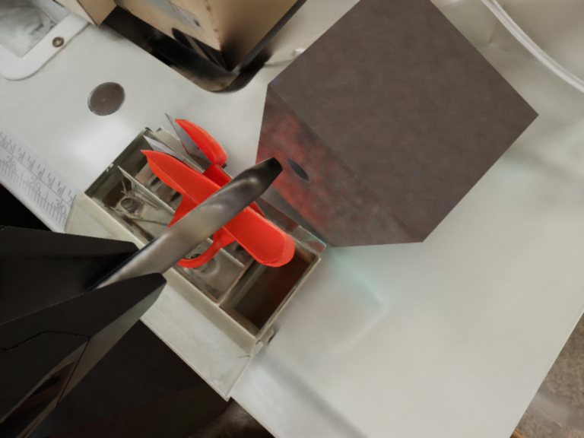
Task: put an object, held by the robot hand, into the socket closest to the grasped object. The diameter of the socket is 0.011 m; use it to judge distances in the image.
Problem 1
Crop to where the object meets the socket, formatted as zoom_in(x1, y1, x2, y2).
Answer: zoom_in(190, 80, 360, 250)
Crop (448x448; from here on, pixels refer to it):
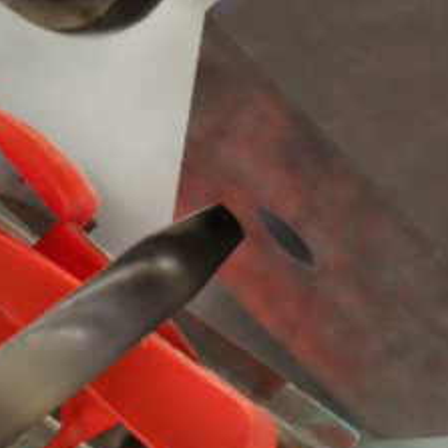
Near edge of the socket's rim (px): (294, 231)
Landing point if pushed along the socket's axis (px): (260, 190)
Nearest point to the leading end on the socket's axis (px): (256, 267)
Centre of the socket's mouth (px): (286, 237)
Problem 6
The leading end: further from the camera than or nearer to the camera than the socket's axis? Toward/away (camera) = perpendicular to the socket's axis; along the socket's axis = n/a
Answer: Nearer
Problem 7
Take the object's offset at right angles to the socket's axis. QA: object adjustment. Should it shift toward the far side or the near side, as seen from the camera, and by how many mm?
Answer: Far side, 7.2 mm
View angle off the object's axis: 70°
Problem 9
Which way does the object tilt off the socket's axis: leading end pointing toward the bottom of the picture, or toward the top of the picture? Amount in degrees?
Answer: Down, 5°
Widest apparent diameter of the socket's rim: 80 px
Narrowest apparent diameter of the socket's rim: 20 px
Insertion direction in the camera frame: [0.70, -0.70, 0.15]
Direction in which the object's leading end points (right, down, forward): [0.73, -0.62, 0.29]
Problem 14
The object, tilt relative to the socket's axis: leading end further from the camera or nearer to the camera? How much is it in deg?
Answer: Further, 8°
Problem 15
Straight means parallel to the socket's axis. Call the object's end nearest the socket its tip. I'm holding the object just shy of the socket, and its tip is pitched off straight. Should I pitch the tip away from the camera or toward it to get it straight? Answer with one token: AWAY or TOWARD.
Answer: TOWARD
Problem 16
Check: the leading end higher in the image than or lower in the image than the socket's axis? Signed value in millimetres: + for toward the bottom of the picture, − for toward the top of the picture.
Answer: -6.9
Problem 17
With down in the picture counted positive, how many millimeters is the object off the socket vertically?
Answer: -6.9 mm
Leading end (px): (228, 221)
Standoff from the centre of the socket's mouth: 5.9 mm
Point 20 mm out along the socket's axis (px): (182, 338)
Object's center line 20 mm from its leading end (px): (108, 315)
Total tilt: 9°
